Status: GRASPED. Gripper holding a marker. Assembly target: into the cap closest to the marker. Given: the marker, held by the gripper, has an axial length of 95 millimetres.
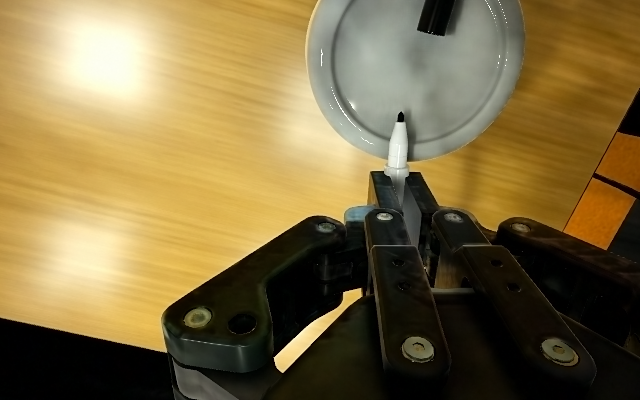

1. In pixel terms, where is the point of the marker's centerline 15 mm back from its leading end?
x=398, y=150
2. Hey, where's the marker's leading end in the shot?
x=401, y=110
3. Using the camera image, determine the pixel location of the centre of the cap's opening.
x=430, y=33
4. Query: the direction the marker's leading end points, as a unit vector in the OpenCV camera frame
[0.01, -0.93, -0.37]
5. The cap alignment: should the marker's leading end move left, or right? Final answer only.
right
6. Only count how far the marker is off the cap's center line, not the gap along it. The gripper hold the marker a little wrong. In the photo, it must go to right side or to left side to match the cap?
Right side
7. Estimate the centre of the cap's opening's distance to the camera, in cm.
16.2 cm
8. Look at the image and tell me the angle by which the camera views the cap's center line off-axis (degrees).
88
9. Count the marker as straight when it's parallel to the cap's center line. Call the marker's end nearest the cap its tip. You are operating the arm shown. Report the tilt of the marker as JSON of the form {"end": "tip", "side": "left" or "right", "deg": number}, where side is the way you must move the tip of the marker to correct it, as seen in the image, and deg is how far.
{"end": "tip", "side": "right", "deg": 11}
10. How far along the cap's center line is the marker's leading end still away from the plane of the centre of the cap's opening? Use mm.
27.8 mm
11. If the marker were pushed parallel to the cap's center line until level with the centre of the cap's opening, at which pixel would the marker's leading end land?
x=423, y=32
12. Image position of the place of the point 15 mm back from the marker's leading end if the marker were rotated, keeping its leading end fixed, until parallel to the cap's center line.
x=390, y=149
